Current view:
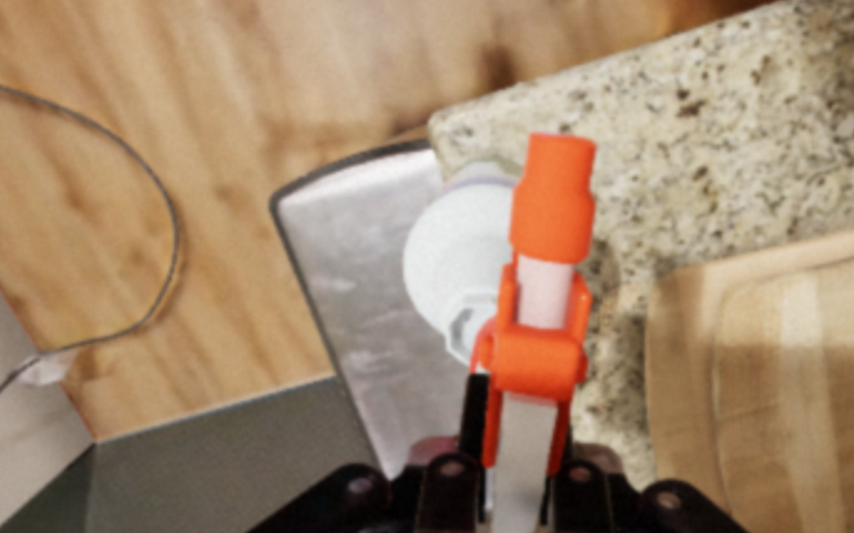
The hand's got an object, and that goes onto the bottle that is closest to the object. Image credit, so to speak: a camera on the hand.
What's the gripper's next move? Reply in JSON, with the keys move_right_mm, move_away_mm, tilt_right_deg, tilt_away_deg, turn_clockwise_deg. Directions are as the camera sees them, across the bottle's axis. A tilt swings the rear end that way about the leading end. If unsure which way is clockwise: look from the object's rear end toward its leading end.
{"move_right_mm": -14.9, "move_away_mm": 2.9, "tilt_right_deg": 2, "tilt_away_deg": 0, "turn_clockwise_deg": 0}
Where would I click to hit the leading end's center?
[520, 352]
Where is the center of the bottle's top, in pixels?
[479, 335]
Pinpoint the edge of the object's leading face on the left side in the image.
[472, 351]
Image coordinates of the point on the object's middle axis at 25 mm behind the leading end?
[519, 386]
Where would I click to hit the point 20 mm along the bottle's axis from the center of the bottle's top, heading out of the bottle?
[477, 357]
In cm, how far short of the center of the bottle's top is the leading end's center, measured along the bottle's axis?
2.17 cm
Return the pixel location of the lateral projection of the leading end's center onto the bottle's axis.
[477, 359]
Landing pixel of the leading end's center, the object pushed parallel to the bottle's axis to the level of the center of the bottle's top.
[519, 328]
